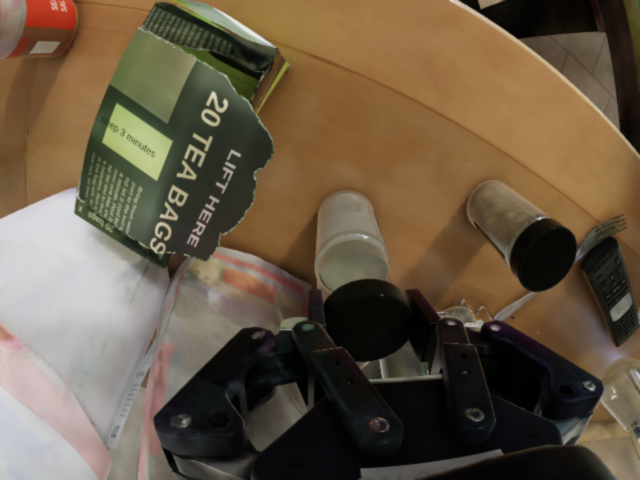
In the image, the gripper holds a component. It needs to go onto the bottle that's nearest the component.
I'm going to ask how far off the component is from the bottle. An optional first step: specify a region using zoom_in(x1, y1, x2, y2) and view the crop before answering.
zoom_in(250, 200, 450, 400)
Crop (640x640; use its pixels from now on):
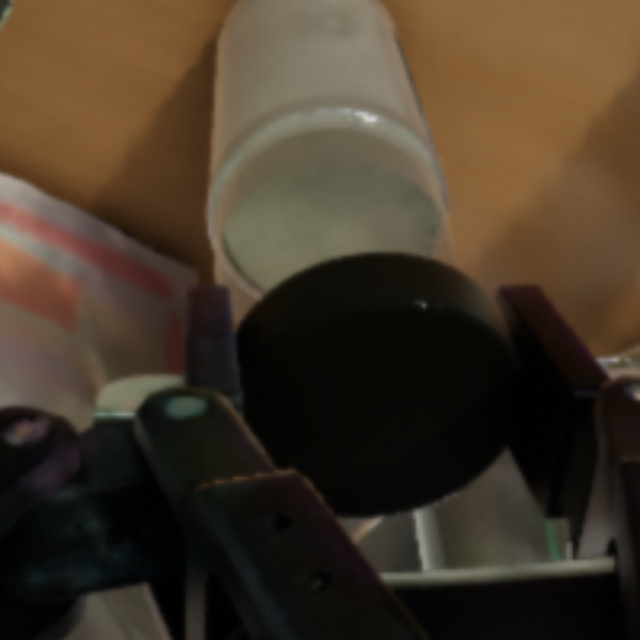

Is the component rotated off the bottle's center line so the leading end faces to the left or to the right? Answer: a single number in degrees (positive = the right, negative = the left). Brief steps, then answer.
Leading end at [368, 369]
10 mm back along its center line: [376, 411]
If it were straight, that would be at [374, 411]
The difference has a component of 1.6 px to the right
At about 6.67 px/mm, that's 1.6 / 6.67 = 0.2 mm
Its tail end leans asin(0.2 / 10) = 1° that way, so its leading end points to the left
Answer: -1

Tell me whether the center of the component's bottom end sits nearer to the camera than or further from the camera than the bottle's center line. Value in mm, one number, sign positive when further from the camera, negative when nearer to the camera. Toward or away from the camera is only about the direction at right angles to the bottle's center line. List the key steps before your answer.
Leading end at [368, 369], bottle at [330, 222]
Gap along the axis ≈ 28.3 mm
Pushed straight on, it lands at [353, 267]
Its miss has a component of 47.8 px further from the camera
Scale that way ≈ 4.68 px/mm
Offset = 47.8 / 4.68 = 10.2 mm
Answer: 10.2

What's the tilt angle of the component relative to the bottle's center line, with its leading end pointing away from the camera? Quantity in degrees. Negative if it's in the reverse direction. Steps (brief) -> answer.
Leading end at [368, 369]
10 mm back along its center line: [376, 411]
If it were straight, that would be at [374, 411]
The difference has a component of 0.4 px further from the camera
At about 4.8 px/mm, that's 0.4 / 4.8 = 0.1 mm
Its tail end leans asin(0.1 / 10) = 1° that way, so its leading end points nearer to the camera
Answer: -1
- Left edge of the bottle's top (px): [209, 238]
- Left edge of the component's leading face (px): [227, 389]
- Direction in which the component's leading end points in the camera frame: [-0.01, -0.46, 0.89]
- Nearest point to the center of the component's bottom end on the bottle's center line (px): [342, 321]
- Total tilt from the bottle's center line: 1 deg
